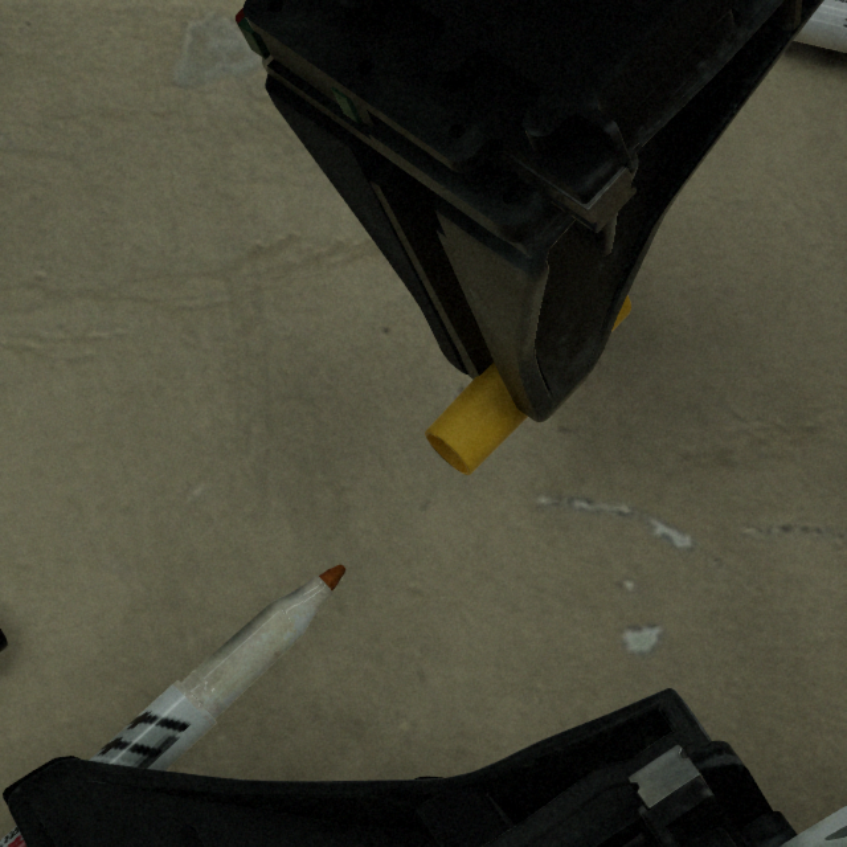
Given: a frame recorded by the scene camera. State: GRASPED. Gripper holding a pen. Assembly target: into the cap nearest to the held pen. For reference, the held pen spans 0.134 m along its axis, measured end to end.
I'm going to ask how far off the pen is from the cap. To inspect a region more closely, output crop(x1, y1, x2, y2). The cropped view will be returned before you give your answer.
crop(230, 400, 570, 740)
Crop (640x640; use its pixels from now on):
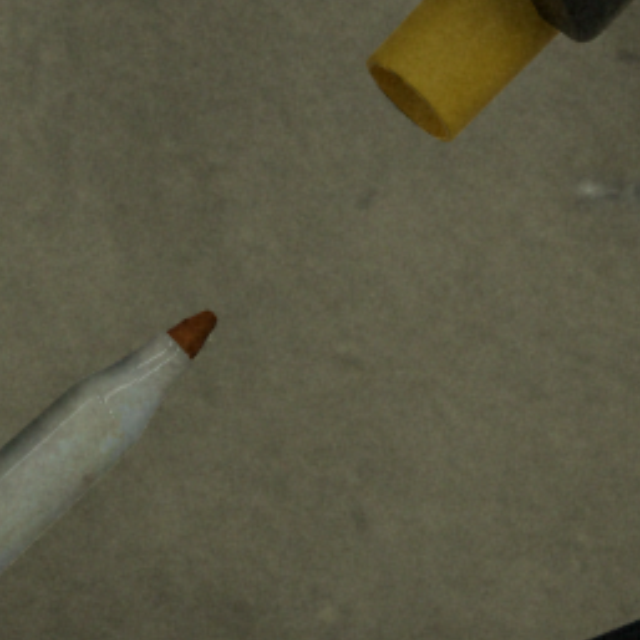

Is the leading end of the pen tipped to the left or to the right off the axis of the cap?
Right

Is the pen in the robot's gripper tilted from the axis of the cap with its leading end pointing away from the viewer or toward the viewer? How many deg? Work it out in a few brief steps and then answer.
If it were straight, the pen would be seen about 80° from end-on
It's seen about 84° from end-on
Its rear end leans 84 - 80 = 4° away from the viewer, so its leading end points toward the viewer
Answer: 4° toward

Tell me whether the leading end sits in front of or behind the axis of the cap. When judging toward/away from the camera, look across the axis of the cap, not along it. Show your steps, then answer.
Leading end at x=214, y=313, cap at x=408, y=101
Gap along the axis ≈ 27.1 mm
Pushed straight in, it lands at x=417, y=101
Its miss has a component of 6.2 px toward the viewer
Scale that way ≈ 2.35 px/mm
Offset = 6.2 / 2.35 = 2.6 mm
Answer: In front

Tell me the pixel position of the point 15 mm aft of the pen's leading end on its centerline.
x=92, y=426

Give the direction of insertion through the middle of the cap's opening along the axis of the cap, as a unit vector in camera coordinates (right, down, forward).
[0.68, -0.70, 0.22]
